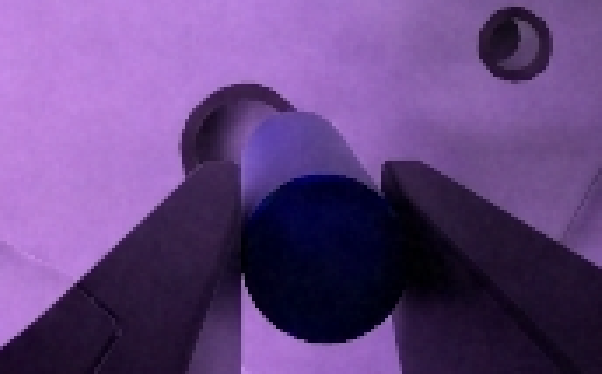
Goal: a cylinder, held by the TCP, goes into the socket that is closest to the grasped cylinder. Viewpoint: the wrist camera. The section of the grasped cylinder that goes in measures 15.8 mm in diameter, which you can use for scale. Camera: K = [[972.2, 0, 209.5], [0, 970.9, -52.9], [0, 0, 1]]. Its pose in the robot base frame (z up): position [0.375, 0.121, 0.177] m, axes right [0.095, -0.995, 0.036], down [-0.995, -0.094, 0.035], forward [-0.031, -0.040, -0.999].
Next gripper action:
Tilt the cylinder's back end 4 deg right and 5 deg down in the image, pivoting on its leading end. Shift the cylinder 5.6 mm left and 3.6 mm down in the image. Then slide it straight in.
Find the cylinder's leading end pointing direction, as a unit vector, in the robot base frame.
[-0.08, -0.08, -0.99]
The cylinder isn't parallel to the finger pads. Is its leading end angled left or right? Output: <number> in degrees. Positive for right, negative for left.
1
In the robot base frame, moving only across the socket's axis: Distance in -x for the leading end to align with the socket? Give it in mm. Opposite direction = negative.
4.1
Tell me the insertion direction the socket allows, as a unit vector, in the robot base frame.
[0.00, 0.00, -1.00]
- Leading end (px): (296, 165)
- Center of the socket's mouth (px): (245, 149)
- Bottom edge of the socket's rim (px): (245, 200)
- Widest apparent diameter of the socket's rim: 102 px
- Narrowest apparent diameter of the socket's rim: 100 px
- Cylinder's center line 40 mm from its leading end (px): (316, 232)
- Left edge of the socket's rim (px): (194, 150)
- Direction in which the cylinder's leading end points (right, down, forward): [0.04, 0.05, 1.00]
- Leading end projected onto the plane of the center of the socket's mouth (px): (278, 128)
